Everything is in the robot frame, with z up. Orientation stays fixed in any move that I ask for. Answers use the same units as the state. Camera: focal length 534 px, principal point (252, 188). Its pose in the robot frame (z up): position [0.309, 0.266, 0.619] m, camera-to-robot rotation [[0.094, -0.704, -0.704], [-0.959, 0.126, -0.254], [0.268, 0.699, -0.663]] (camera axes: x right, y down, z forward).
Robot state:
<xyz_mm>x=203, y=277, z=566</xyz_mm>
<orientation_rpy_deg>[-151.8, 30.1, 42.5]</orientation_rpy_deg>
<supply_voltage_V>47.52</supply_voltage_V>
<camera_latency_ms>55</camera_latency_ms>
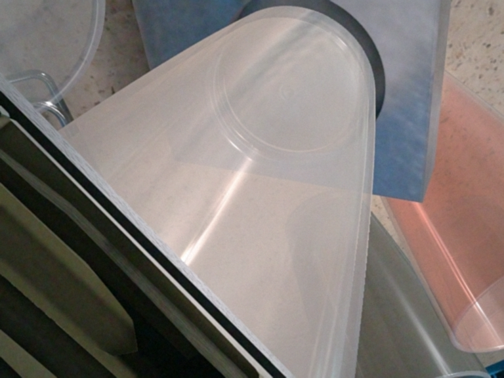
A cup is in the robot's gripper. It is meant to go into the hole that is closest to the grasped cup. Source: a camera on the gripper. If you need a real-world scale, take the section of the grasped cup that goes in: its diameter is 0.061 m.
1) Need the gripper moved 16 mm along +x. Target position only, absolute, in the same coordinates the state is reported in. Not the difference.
x=219, y=277, z=566

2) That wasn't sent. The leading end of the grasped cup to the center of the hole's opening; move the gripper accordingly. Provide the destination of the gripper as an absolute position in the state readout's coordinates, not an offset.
x=204, y=274, z=563
